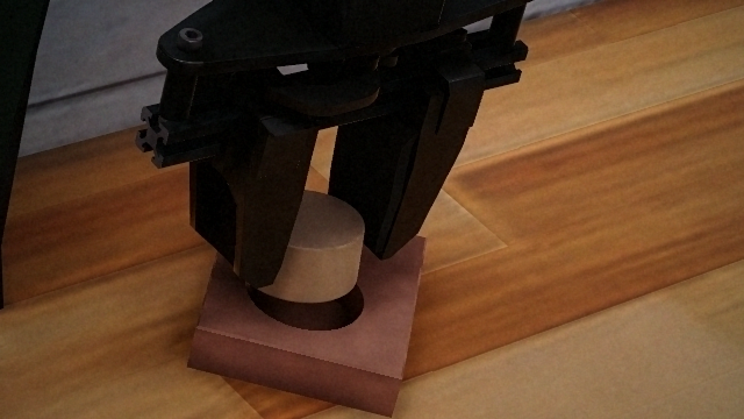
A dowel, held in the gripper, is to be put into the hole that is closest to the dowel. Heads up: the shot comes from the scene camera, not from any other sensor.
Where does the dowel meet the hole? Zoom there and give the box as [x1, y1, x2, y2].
[200, 159, 460, 419]
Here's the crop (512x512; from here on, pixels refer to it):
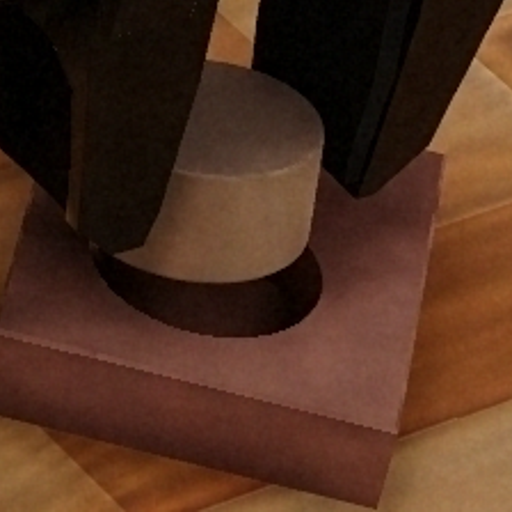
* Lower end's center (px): [193, 223]
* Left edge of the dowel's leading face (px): [78, 203]
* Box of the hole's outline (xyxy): [90, 189, 321, 337]
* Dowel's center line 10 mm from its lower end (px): [204, 149]
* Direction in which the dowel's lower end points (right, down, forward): [-0.14, 0.86, 0.49]
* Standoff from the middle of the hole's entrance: 3.9 mm
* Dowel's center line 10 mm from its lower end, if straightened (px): [210, 154]
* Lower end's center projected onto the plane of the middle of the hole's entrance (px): [186, 250]
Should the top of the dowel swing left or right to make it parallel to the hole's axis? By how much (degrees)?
5.2° right
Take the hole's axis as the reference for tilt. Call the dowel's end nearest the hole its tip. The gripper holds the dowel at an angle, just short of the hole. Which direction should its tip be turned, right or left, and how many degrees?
Left, 5.2 degrees
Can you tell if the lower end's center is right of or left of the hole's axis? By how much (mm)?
2.7 mm left
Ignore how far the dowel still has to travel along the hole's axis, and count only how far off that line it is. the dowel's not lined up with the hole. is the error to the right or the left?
to the left
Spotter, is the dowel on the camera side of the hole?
No
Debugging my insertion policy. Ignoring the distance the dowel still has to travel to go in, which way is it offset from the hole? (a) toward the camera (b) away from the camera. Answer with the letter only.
b
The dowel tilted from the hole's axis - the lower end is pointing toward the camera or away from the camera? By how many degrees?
4.9° toward
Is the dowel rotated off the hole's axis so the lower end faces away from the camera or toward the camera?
Toward
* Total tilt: 7.1°
